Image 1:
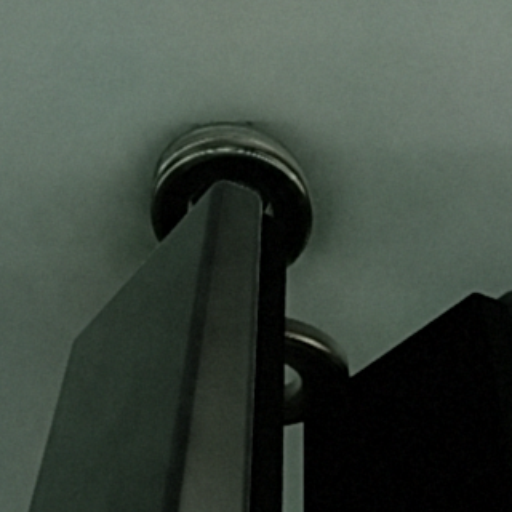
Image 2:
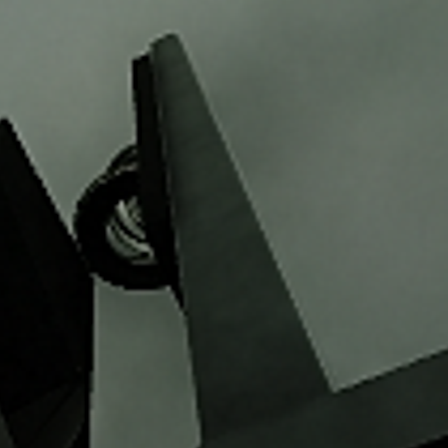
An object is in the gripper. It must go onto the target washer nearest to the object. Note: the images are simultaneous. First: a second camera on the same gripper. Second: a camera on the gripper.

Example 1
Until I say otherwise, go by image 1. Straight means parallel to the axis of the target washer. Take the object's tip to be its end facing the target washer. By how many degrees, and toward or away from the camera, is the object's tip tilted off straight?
20 degrees, toward the camera.
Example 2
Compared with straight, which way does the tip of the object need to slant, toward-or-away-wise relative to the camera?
Away from the camera
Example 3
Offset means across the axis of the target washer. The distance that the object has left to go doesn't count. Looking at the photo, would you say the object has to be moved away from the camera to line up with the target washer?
No
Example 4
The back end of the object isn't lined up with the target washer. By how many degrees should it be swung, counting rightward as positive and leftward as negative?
-6°
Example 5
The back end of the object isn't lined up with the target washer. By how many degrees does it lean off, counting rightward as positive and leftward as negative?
+6°
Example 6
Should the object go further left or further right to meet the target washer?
left
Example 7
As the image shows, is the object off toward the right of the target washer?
Yes
